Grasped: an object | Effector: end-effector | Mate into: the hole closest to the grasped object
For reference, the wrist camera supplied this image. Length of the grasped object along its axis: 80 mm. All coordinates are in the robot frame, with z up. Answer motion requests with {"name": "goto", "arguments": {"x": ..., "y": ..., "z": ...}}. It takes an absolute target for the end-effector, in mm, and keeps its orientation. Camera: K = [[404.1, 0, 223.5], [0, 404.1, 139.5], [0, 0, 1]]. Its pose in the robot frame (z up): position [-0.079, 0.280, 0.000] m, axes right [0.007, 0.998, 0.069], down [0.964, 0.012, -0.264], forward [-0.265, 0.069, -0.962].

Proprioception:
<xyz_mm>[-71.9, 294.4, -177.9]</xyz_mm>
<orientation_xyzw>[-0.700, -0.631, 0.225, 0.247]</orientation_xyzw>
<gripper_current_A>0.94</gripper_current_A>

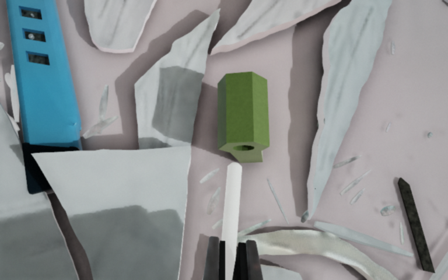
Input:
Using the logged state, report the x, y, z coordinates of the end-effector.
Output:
[-71.9, 294.4, -177.9]

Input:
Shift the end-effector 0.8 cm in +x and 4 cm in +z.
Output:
{"name": "goto", "arguments": {"x": -63.9, "y": 294.4, "z": -137.9}}
